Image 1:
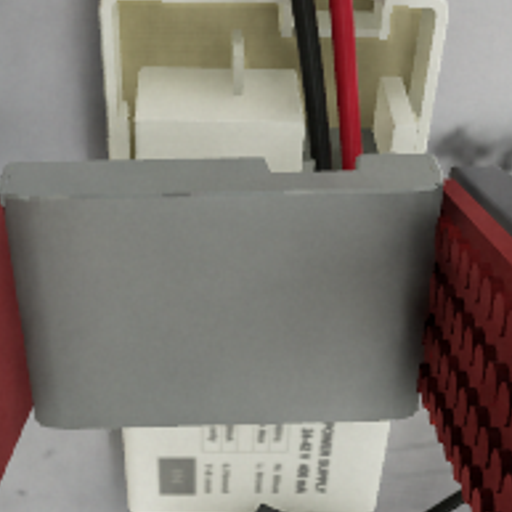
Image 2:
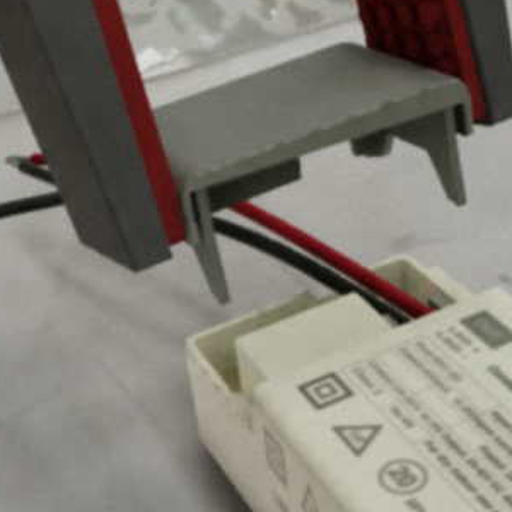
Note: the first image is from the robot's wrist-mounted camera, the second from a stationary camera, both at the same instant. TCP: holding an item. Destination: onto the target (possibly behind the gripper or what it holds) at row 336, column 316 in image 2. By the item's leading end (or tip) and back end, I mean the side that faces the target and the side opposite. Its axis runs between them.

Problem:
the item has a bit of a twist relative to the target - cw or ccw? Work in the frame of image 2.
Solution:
ccw

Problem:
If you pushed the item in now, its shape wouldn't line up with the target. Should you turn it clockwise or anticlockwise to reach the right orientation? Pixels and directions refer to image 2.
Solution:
Turn it clockwise.

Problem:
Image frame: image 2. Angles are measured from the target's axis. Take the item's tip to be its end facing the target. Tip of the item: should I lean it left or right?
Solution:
Left.

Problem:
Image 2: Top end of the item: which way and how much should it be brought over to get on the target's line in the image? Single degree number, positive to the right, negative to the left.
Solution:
3.5°

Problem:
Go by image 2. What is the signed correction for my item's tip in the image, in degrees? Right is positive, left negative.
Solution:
-3.5°

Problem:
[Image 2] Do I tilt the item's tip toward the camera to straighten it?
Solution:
No.

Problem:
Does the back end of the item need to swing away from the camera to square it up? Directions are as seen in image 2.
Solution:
No

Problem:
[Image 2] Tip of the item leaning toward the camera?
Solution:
Yes
